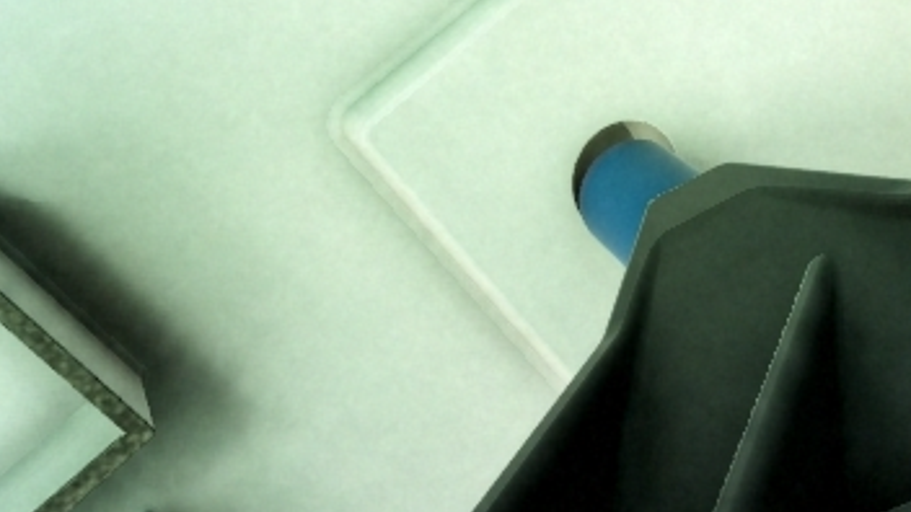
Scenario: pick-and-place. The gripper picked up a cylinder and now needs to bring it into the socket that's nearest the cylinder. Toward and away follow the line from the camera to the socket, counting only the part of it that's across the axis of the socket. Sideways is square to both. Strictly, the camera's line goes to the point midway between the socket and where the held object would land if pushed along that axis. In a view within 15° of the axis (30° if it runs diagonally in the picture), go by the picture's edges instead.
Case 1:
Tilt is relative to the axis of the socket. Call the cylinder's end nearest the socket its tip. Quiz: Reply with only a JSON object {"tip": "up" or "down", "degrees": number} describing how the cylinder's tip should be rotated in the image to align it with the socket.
{"tip": "down", "degrees": 8}

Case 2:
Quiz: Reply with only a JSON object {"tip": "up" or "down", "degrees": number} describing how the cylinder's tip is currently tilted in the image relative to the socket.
{"tip": "up", "degrees": 8}

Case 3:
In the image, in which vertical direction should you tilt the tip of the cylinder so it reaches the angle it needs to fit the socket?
Down

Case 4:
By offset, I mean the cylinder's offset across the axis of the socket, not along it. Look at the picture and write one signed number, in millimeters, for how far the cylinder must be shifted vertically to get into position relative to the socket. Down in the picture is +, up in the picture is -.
-2 mm

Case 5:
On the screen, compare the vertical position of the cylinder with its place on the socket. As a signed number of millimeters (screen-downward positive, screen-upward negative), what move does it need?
-2 mm

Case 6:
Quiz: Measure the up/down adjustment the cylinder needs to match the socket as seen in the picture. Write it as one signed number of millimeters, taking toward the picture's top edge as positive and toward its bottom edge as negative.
+2 mm
